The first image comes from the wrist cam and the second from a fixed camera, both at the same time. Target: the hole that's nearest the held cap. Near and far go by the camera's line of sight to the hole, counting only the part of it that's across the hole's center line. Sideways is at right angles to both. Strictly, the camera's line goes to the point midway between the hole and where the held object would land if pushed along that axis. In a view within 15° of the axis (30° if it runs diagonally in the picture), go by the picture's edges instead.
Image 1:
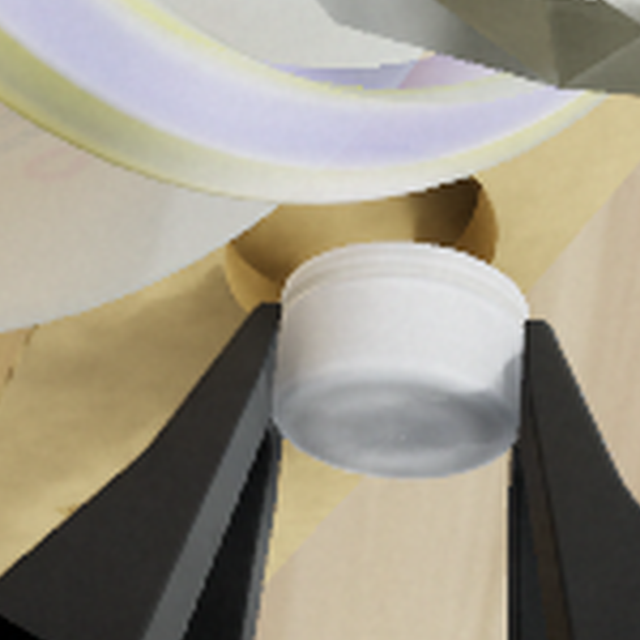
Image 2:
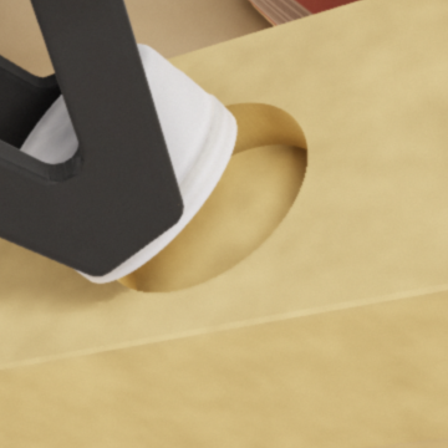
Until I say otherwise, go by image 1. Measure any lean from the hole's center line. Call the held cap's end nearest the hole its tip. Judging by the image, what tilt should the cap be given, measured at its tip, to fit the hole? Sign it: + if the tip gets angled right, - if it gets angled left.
-15°
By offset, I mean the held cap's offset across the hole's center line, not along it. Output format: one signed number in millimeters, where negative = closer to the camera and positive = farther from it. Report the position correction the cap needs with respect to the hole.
-4.6
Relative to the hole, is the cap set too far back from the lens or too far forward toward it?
Too far back from the lens, 4.6 mm.
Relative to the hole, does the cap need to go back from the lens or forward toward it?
Forward toward the lens, 4.6 mm.
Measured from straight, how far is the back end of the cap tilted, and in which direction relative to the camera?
9°, away from the camera
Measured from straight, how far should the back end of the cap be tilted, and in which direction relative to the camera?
9°, toward the camera
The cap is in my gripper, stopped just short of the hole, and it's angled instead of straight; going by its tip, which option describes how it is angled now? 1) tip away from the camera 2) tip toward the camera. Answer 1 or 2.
2
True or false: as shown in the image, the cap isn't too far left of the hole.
True
